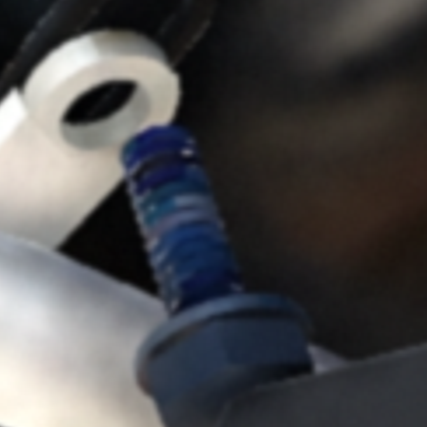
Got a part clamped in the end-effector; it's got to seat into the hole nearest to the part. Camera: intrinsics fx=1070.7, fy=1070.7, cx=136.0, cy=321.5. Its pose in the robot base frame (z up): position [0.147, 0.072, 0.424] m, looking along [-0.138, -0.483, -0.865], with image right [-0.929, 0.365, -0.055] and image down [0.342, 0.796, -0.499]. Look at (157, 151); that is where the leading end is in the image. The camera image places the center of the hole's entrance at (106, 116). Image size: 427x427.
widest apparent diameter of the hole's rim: 94 px
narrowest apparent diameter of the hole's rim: 62 px
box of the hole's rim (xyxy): [61, 79, 149, 149]
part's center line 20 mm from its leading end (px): (232, 383)
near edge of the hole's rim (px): (91, 87)
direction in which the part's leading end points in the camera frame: [-0.23, -0.83, 0.51]
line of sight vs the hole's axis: 50°
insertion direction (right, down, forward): [-0.36, -0.79, 0.50]
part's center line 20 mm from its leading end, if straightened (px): (273, 371)
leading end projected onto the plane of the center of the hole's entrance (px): (131, 103)
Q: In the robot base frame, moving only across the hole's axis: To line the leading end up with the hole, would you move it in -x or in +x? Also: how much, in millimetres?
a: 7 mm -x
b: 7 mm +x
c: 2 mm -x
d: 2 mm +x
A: d
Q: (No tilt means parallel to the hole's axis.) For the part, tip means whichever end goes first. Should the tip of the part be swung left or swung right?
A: It should be swung left.
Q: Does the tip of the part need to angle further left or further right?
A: Further left
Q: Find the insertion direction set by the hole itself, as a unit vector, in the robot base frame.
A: [0.00, -1.00, -0.02]
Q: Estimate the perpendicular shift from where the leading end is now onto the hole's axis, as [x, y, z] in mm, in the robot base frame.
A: [2.1, 0.0, -0.4]
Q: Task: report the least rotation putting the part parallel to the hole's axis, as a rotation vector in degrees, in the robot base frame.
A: [0, 0, 8]
